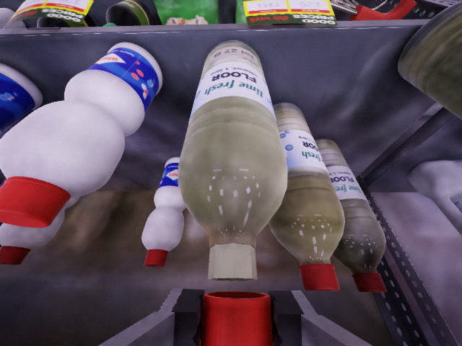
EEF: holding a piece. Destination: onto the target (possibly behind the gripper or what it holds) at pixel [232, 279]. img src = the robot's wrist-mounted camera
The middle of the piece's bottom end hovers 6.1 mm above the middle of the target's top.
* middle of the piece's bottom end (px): [236, 294]
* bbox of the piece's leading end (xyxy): [202, 291, 270, 298]
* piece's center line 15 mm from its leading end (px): [236, 339]
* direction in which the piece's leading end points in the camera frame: [0.01, -0.85, 0.53]
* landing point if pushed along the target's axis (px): [236, 278]

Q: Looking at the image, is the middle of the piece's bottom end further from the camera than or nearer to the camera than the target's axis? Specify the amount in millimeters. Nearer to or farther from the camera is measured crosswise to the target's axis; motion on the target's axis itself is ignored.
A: Hard to tell from this view: somewhere between 25 mm nearer and 6 mm further. I'd look again from closer, or from another side.

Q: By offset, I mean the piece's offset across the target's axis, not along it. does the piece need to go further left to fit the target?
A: yes

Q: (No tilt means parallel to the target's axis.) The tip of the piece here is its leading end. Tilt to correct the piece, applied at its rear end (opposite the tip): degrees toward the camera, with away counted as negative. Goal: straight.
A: 5°

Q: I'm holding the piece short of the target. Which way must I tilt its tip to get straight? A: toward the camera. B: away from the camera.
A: B
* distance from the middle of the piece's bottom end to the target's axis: 7 mm
